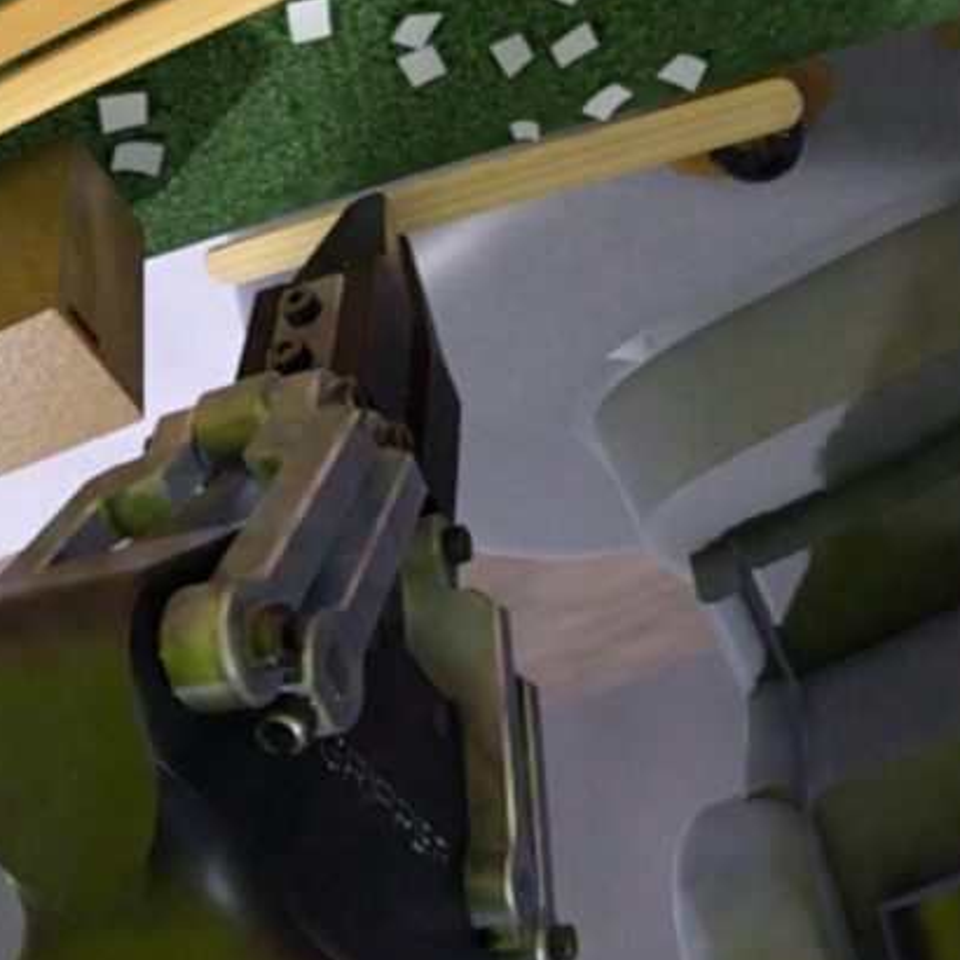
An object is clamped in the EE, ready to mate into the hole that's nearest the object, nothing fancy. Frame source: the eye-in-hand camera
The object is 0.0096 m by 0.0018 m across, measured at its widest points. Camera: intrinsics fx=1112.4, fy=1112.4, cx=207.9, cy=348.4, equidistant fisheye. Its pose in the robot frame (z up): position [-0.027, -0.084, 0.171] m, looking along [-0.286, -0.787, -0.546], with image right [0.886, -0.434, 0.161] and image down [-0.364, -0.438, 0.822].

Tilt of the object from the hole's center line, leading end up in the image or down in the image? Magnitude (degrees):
6° up
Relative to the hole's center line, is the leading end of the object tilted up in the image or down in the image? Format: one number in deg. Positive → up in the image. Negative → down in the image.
6
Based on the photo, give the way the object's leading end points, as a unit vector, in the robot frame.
[-0.98, -0.08, -0.19]
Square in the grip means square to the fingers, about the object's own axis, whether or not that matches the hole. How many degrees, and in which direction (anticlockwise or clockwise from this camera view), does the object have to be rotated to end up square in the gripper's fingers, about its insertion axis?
9°, clockwise
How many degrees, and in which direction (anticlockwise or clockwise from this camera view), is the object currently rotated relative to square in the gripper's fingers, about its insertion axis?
9°, anticlockwise
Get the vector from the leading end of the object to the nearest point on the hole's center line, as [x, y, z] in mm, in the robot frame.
[0.0, 1.2, 1.5]
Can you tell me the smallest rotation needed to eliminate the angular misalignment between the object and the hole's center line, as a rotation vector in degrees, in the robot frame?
[0, 11, -5]
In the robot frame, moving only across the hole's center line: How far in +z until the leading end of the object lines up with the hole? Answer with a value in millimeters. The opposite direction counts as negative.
1.5
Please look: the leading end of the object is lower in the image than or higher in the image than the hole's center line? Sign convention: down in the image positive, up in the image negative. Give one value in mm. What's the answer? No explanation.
-0.4
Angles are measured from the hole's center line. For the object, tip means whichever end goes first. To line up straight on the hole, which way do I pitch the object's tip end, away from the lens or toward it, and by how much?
Toward the lens, 11°
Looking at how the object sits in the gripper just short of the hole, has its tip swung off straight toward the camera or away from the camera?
Its tip has swung 11° away from the camera.
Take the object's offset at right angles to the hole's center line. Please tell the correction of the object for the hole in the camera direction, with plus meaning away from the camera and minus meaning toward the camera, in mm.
-1.9 mm
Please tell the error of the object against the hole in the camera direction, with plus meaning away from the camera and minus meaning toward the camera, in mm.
+1.9 mm
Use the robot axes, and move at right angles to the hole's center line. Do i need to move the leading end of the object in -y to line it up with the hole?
No
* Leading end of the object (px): [208, 270]
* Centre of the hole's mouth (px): [84, 326]
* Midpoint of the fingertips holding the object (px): [382, 210]
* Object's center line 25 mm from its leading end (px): [329, 233]
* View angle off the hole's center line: 68°
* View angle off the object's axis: 64°
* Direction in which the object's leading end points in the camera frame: [-0.86, 0.23, 0.45]
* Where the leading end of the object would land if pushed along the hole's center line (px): [86, 323]
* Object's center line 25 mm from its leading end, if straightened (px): [330, 217]
